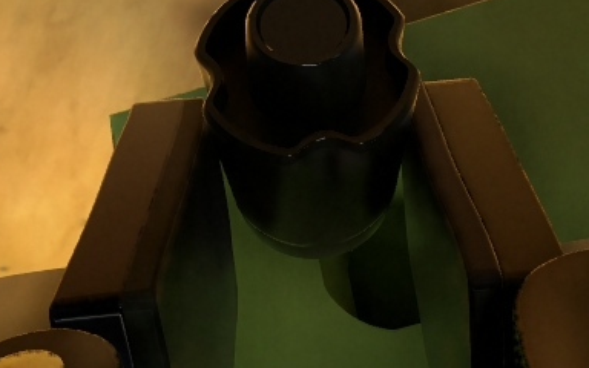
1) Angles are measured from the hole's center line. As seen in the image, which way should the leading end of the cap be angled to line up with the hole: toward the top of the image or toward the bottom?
top
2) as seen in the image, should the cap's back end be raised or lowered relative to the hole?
it should be lowered.
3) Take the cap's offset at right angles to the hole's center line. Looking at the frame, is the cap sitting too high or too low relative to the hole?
Too high
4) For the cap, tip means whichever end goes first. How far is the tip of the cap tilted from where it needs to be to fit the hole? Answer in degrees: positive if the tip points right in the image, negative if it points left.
-13°
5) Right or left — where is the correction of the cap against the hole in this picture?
Right
